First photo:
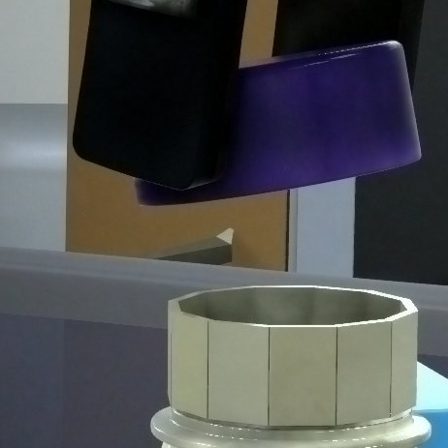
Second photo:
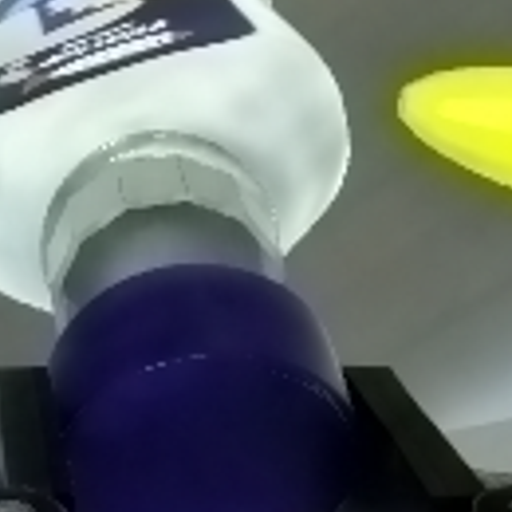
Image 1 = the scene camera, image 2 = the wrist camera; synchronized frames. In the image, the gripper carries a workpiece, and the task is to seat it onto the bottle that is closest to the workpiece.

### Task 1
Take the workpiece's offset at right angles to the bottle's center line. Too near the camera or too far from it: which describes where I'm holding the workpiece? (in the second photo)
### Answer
Too far from it.
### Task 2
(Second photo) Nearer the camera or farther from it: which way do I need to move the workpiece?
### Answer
Nearer the camera.
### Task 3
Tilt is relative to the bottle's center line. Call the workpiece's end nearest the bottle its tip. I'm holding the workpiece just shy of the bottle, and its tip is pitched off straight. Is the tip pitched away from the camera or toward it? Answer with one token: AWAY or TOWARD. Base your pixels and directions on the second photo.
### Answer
TOWARD
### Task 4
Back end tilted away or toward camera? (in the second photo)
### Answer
away
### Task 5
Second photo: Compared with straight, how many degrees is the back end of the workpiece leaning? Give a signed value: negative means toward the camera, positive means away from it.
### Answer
+11°
